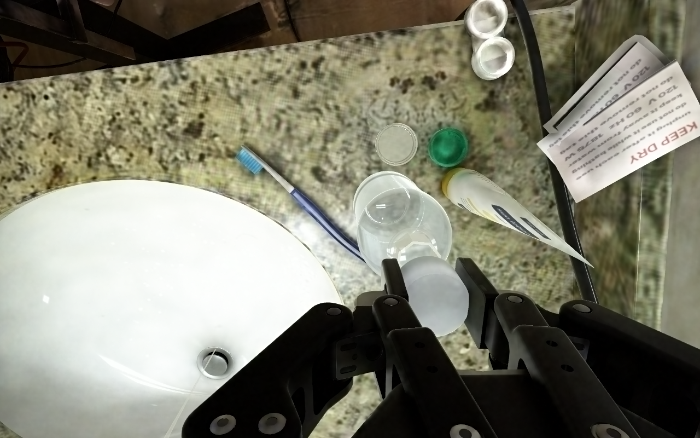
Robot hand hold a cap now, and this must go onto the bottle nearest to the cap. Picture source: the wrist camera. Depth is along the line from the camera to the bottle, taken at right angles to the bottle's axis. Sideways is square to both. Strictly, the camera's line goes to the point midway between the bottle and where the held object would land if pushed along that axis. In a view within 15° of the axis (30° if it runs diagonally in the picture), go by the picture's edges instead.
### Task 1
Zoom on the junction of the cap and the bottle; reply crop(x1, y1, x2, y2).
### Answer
crop(360, 230, 470, 340)
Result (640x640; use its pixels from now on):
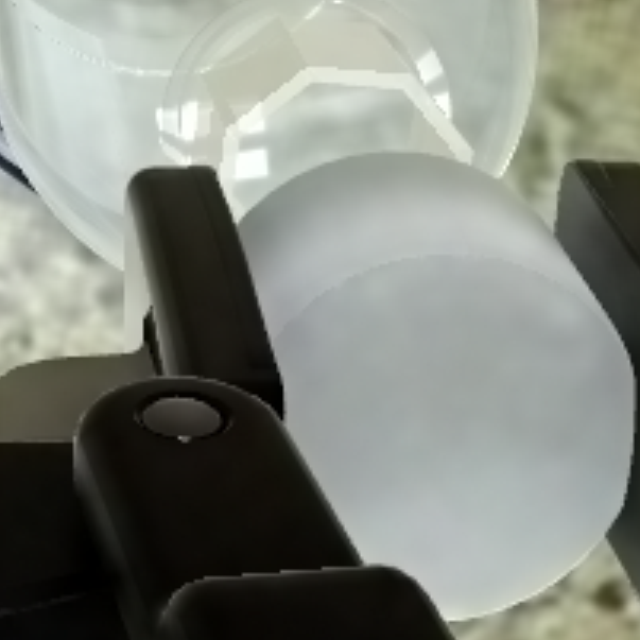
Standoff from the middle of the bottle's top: 28 mm

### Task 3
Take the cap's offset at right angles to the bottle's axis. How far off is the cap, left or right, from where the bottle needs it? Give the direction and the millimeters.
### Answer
2 mm left

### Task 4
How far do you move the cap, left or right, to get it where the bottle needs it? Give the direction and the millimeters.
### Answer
2 mm right
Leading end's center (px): (384, 328)
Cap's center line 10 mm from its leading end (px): (412, 389)
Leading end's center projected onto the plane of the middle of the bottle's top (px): (320, 198)
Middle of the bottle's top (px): (342, 189)
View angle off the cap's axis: 27 degrees
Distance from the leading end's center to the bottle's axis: 2 mm
